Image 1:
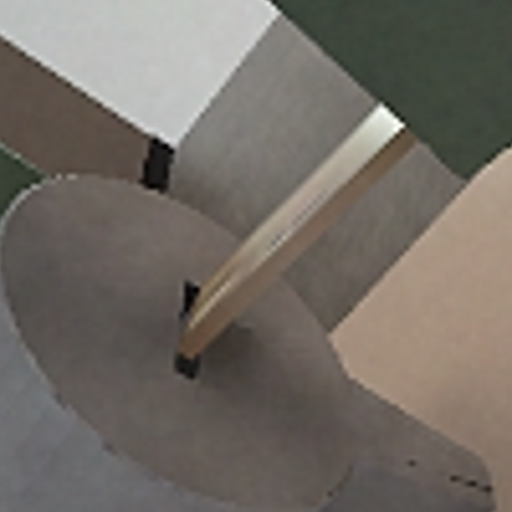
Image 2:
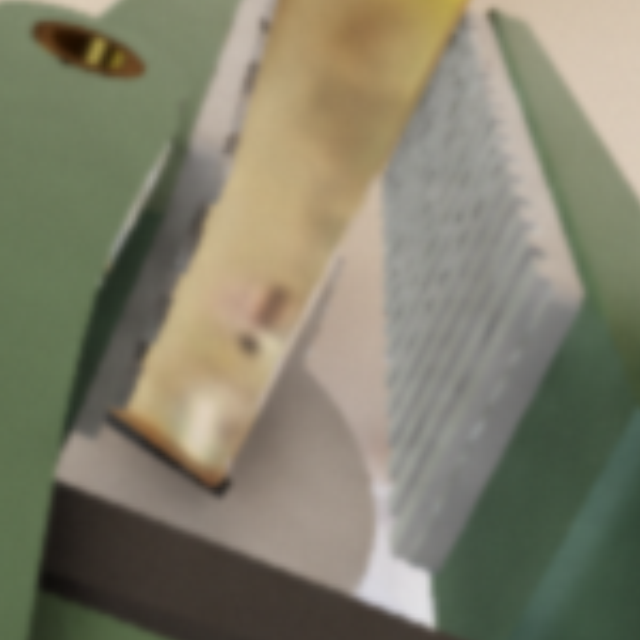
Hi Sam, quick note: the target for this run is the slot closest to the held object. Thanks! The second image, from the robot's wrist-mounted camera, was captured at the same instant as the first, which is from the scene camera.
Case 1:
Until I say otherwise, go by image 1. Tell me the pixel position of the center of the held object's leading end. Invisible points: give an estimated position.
(193,324)

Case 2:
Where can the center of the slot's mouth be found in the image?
(190,328)

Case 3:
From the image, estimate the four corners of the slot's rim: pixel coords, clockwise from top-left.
(185,280), (205,291), (196,382), (174,370)

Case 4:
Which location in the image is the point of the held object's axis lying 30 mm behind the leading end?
(337,180)

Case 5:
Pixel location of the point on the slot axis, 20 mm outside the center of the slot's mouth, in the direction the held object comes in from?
(271,230)

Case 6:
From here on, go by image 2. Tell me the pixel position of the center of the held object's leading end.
(158,441)

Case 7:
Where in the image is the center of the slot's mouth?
(158,446)

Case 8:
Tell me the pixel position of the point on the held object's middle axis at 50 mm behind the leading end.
(312,109)

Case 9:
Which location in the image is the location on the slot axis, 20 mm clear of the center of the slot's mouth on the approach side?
(214,334)

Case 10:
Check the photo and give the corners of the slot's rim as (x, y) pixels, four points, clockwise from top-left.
(99,395), (232,482), (221,499), (85,411)

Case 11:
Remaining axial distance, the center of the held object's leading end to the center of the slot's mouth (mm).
0.7 mm

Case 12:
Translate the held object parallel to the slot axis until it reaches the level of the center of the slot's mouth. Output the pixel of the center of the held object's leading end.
(157,445)

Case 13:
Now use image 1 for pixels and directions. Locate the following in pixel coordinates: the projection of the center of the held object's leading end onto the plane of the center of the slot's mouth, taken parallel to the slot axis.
(190,327)

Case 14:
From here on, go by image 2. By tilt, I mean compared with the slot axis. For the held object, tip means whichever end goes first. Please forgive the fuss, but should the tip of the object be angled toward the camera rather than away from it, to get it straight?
No

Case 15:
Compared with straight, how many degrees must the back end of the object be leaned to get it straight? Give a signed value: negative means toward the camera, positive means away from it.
-6°

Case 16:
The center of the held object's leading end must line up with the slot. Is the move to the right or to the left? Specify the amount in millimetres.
right, 0.3 mm

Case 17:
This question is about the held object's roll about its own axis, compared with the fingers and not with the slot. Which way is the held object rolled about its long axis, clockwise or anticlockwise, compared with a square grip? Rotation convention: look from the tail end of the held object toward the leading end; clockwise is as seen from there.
clockwise

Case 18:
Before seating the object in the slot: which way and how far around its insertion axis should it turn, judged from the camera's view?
counterclockwise 11°

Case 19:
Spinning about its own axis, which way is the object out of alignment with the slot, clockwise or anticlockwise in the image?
It's out clockwise.
